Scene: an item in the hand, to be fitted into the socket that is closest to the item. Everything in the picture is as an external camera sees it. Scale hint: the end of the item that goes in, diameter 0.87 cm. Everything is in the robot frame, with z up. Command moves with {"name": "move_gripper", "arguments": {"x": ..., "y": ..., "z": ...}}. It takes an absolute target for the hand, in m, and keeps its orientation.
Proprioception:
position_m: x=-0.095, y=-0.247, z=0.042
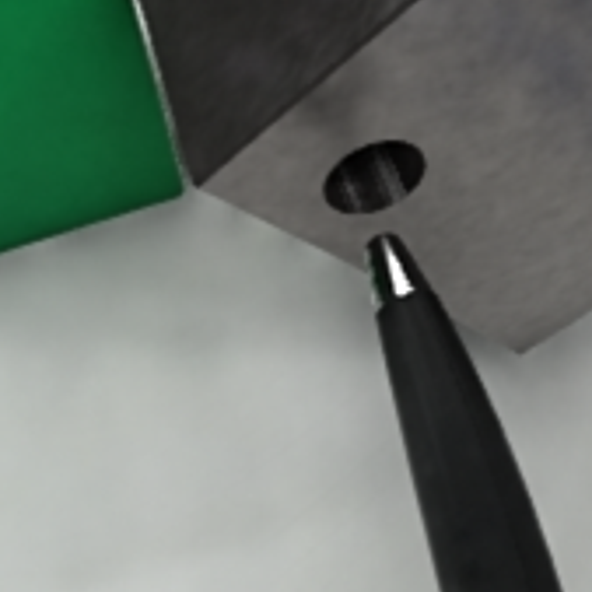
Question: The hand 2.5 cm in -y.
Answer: {"name": "move_gripper", "arguments": {"x": -0.095, "y": -0.272, "z": 0.042}}
